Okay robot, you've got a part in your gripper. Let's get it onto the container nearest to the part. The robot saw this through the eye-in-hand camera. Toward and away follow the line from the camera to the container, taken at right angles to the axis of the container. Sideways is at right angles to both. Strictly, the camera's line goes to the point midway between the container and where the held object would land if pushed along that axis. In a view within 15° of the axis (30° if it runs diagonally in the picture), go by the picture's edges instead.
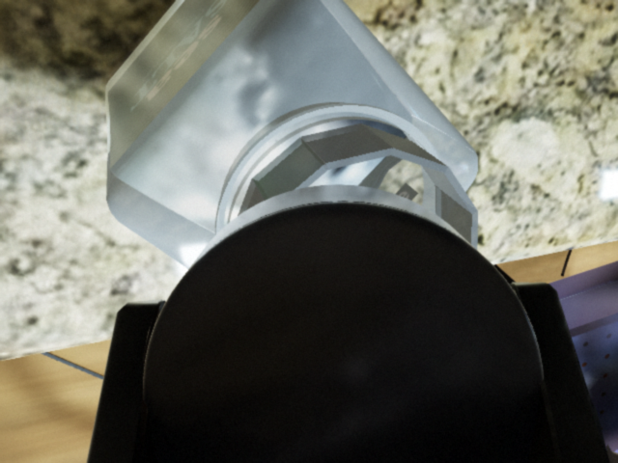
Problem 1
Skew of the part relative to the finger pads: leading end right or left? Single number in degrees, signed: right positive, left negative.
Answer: 0
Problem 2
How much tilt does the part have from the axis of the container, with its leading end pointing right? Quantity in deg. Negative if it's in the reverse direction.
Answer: 7
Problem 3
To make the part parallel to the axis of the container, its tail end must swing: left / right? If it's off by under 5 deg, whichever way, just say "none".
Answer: Right
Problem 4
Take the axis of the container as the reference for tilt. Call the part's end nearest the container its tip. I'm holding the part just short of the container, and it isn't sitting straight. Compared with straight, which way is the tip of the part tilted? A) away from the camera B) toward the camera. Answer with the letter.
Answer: A
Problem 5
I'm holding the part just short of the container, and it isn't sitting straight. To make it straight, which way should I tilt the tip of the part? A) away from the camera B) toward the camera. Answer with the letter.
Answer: B
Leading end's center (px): (337, 350)
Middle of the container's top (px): (368, 267)
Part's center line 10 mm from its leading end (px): (339, 375)
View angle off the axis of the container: 37 deg
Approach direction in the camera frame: [-0.29, -0.43, 0.85]
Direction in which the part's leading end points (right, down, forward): [0.01, -0.19, 0.98]
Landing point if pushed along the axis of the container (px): (303, 288)
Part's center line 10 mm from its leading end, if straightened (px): (358, 389)
